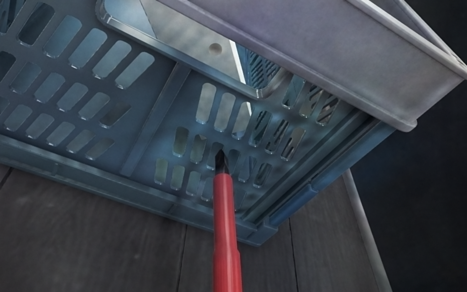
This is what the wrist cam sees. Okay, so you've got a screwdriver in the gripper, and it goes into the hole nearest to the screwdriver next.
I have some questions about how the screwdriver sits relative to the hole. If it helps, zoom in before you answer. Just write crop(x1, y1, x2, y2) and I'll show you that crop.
crop(90, 0, 340, 250)
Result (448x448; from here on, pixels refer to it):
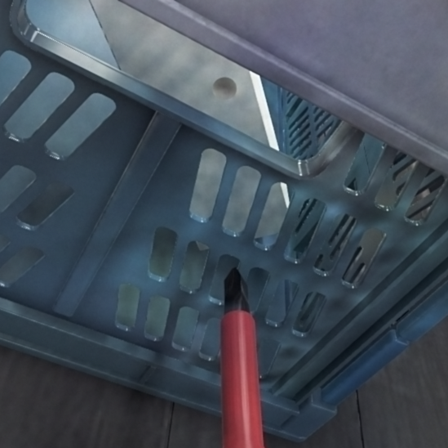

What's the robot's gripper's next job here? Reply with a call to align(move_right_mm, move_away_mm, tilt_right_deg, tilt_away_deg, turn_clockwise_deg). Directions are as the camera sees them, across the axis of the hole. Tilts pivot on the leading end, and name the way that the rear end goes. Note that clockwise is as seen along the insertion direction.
align(0.1, 2.2, 1, 0, 0)

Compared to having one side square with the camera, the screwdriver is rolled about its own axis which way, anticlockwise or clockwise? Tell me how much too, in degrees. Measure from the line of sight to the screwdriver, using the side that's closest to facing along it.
anticlockwise, 20.7°
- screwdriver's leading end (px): (235, 268)
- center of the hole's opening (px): (224, 88)
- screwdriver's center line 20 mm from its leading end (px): (238, 338)
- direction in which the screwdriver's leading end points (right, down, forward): [-0.06, -0.72, 0.69]
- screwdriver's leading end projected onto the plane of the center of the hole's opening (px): (223, 82)
